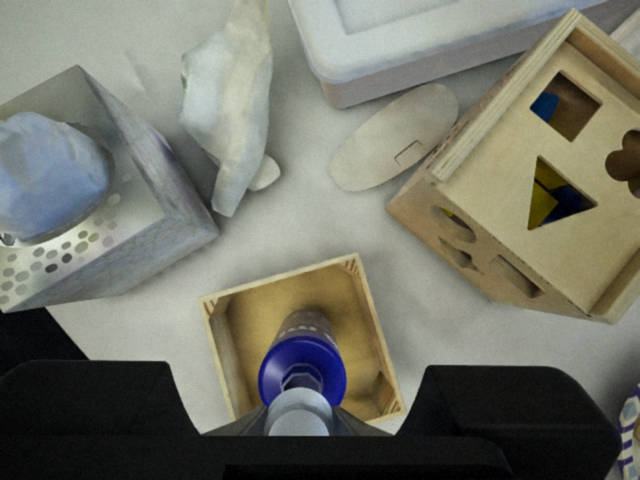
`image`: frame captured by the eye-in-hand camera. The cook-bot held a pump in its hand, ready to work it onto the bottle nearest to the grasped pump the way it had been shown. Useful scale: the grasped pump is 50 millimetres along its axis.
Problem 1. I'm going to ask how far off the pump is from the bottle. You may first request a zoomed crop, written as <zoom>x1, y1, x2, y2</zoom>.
<zoom>200, 330, 350, 480</zoom>
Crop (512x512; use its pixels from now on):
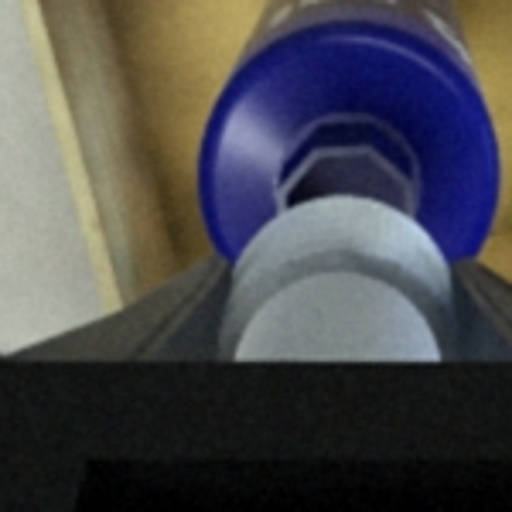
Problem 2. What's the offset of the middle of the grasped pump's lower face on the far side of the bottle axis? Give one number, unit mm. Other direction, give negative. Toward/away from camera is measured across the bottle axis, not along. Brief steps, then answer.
Leading end at [340, 315], bottle at [346, 217]
Gap along the axis ≈ 40.8 mm
Pushed straight on, it lands at [348, 202]
Its miss has a component of 14.5 px nearer to the camera
Scale that way ≈ 6.82 px/mm
Offset = 14.5 / 6.82 = 2.1 mm
Answer: -2.1
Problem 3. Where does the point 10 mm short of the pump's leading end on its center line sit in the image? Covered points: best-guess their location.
[338, 352]
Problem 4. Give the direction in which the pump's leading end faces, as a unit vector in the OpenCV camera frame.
[-0.03, 0.08, 1.00]
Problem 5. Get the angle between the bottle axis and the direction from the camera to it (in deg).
18°
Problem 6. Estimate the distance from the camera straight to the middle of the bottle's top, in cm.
20.7 cm
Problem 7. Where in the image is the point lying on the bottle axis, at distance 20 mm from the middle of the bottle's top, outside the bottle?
[342, 267]
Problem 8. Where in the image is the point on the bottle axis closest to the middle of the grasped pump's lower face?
[337, 334]
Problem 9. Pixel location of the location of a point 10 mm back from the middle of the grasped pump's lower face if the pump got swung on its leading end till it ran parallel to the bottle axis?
[338, 353]
